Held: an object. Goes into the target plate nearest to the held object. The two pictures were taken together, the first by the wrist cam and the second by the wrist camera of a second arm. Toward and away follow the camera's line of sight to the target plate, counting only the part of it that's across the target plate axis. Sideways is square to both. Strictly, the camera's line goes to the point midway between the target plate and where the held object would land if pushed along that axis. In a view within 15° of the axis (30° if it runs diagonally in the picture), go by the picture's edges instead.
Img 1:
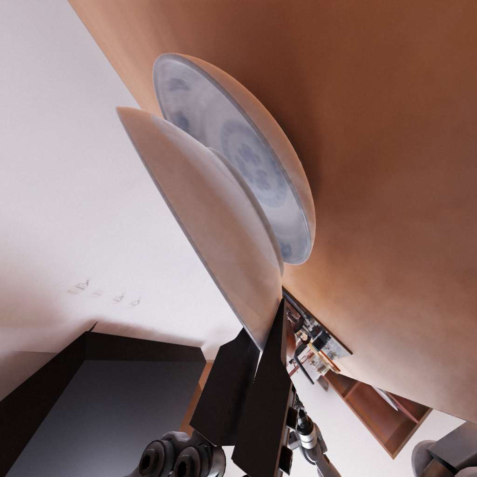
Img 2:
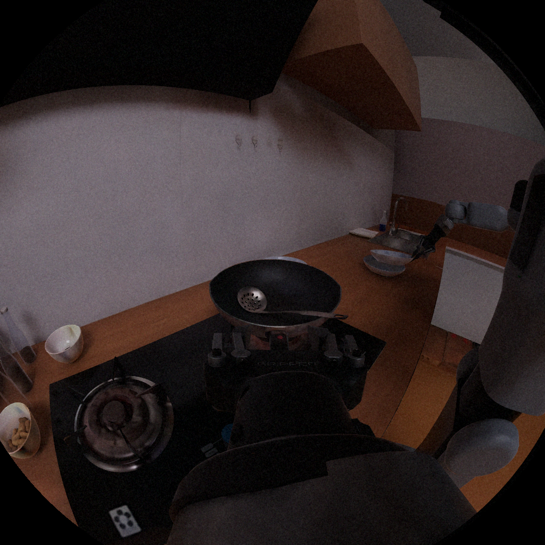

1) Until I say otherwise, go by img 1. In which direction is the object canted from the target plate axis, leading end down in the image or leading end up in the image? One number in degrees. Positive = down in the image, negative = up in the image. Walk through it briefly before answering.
Leading end at (239, 219)
30 mm back along its center line: (211, 235)
If it were straight, that would be at (215, 239)
The difference has a component of 5.6 px up in the image
At about 1.1 px/mm, that's 5.6 / 1.1 = 5.1 mm
Its back end leans asin(5.1 / 30) = 10° that way, so its leading end points down in the image
=> 10
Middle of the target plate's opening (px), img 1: (227, 190)
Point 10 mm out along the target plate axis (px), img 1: (220, 196)
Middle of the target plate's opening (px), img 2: (384, 262)
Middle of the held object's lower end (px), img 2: (390, 262)
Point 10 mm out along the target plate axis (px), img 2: (384, 260)
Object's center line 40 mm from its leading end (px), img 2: (392, 253)
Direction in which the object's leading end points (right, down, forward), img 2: [-0.03, 0.97, 0.25]
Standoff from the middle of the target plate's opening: 12.9 mm
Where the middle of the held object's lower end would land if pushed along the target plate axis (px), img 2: (390, 265)
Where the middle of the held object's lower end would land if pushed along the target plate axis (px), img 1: (249, 210)
